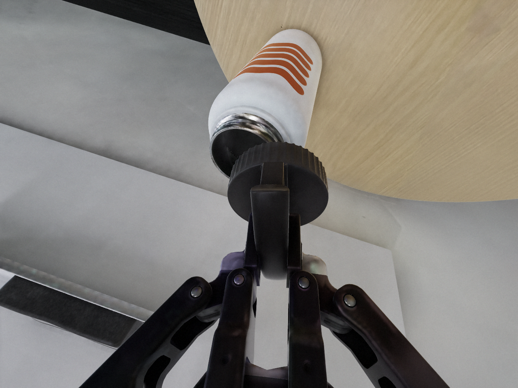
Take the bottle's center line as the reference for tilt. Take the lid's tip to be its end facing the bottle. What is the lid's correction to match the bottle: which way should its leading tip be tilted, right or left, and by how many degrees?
Right, 9 degrees
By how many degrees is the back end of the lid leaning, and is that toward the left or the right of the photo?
9°, toward the right.
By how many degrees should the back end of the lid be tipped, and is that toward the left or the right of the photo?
9°, toward the left.
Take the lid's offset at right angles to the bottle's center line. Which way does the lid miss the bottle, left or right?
right
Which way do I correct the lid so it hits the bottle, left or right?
left
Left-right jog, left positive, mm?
30.6 mm
